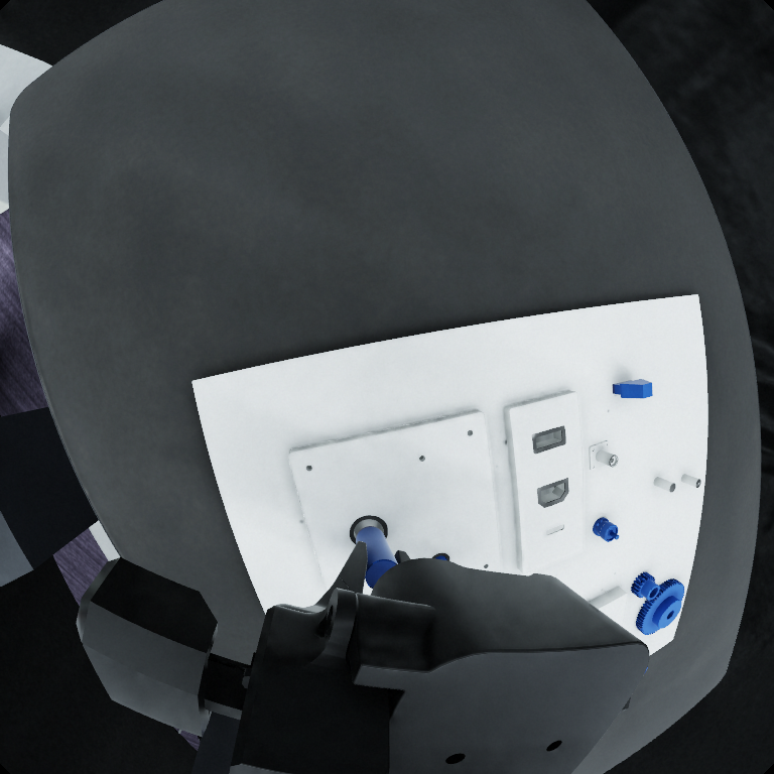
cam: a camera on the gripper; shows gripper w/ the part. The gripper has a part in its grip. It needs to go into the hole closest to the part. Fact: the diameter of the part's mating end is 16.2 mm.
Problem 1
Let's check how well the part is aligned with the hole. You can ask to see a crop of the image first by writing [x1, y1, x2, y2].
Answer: [310, 500, 430, 620]
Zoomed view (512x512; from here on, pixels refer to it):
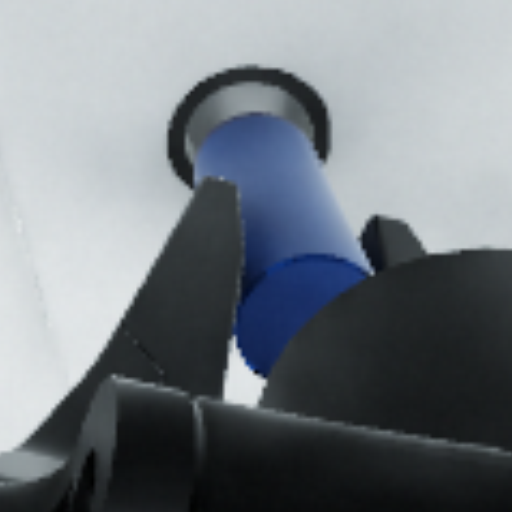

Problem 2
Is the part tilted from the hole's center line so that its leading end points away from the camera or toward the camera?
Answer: away

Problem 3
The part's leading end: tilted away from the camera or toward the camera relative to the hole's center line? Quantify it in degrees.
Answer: away, 8°

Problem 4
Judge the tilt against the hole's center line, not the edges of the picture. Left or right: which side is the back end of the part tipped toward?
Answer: Right

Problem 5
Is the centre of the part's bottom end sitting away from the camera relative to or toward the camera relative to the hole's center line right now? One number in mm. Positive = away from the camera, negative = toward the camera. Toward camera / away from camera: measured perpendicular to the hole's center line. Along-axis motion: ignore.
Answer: 2.3

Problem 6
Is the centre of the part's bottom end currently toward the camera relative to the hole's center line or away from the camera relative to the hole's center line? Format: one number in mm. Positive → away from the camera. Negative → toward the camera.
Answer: 2.3

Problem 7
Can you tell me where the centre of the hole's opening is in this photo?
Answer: [249, 139]

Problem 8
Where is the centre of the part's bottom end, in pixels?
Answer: [254, 168]

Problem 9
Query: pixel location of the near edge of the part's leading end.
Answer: [243, 112]

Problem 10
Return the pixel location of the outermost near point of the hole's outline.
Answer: [238, 83]

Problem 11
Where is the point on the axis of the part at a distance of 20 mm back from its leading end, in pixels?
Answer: [274, 221]

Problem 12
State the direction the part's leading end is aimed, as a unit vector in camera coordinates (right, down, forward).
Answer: [-0.16, 0.07, 0.98]

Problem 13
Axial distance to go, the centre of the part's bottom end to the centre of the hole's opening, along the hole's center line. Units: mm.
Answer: 4.0 mm

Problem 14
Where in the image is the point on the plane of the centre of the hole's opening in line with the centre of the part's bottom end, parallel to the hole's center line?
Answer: [252, 154]

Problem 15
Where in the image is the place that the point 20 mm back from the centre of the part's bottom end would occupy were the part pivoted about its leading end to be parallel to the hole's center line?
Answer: [269, 243]
